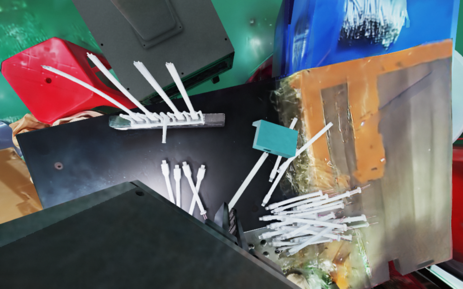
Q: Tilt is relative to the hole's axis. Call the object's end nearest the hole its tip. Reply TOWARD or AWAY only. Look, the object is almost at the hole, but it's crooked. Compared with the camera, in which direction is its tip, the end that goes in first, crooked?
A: TOWARD
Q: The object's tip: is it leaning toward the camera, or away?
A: toward
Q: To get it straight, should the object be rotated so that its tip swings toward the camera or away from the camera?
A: Away from the camera
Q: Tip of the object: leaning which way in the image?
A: Right
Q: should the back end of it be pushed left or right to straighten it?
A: right
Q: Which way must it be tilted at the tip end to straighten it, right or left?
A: left
